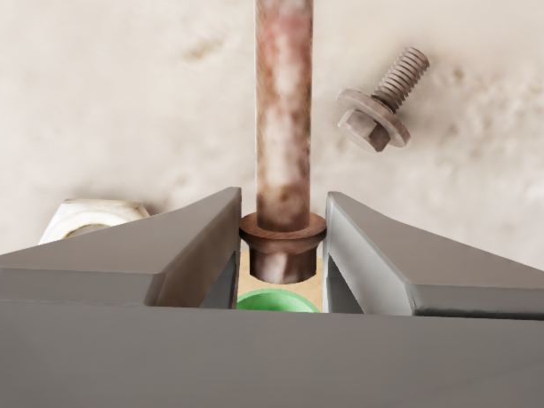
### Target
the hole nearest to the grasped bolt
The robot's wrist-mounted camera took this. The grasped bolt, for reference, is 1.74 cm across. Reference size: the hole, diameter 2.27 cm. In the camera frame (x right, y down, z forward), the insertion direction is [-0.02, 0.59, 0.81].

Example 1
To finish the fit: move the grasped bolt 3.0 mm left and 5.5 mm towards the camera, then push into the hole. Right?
No. Tilt the grasped bolt's back end 31.2 degrees towards the camera, pivoting on its leading end. Then make that move, and slide it straight in.
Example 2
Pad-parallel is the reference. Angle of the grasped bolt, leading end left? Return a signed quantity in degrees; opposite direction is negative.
-2.1
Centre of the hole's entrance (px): (269, 337)
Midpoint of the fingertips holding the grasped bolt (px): (283, 218)
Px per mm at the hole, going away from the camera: 4.1
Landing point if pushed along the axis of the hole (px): (283, 315)
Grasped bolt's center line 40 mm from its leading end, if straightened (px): (281, 121)
